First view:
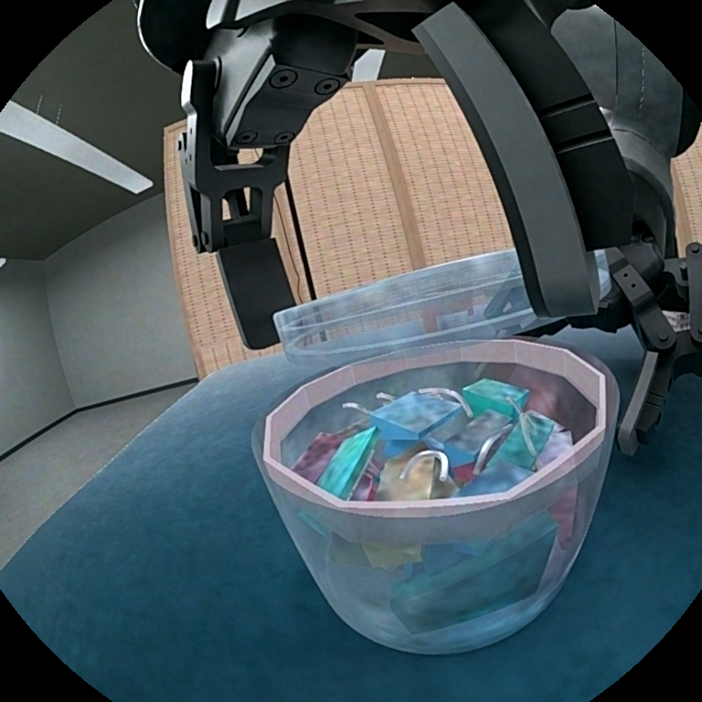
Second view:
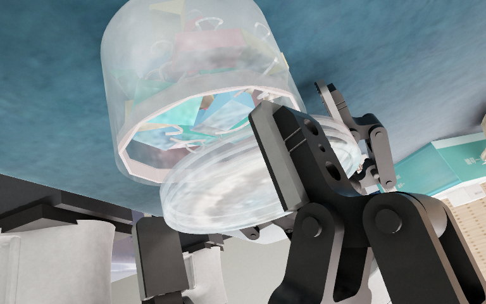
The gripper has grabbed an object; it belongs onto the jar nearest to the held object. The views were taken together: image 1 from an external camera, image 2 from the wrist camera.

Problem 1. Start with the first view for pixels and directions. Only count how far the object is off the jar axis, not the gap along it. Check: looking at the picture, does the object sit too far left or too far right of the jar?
Too far right

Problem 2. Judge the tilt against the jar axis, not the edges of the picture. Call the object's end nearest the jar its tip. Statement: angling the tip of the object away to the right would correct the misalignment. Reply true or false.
false

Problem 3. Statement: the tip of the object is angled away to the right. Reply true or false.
true

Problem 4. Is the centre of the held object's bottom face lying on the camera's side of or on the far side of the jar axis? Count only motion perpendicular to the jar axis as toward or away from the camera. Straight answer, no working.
Far side
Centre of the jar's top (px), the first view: (430, 385)
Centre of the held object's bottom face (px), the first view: (445, 305)
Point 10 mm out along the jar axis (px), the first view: (425, 350)
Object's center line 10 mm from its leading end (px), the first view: (437, 274)
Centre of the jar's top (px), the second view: (216, 145)
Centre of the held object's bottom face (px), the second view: (258, 175)
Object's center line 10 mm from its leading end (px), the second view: (264, 192)
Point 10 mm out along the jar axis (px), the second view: (221, 162)
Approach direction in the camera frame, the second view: [-0.29, -0.87, 0.39]
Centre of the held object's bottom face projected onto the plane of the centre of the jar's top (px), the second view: (247, 144)
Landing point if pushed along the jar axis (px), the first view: (453, 361)
